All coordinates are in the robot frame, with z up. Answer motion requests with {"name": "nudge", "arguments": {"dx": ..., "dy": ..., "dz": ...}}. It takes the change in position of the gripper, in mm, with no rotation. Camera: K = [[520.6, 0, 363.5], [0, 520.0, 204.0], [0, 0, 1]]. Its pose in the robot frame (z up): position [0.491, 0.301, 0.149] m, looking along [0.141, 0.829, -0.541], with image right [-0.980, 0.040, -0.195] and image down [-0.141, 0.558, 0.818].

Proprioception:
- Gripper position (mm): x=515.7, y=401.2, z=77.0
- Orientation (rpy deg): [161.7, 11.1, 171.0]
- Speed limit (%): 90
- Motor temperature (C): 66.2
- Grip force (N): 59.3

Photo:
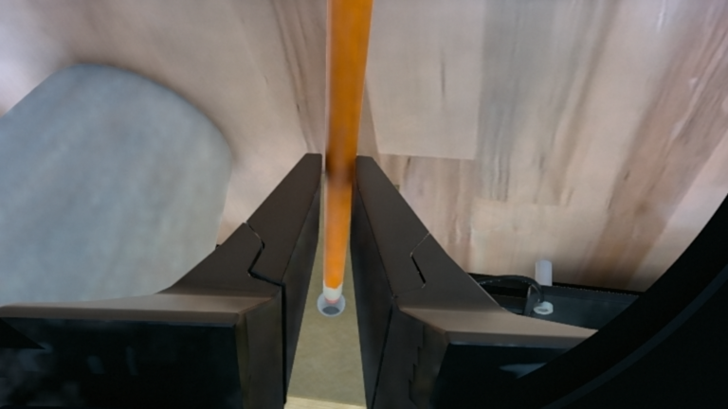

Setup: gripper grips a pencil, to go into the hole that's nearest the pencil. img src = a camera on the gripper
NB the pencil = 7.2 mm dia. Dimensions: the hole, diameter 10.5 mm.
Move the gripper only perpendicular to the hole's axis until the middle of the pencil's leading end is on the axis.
{"name": "nudge", "arguments": {"dx": 0.5, "dy": -0.1, "dz": -1.6}}
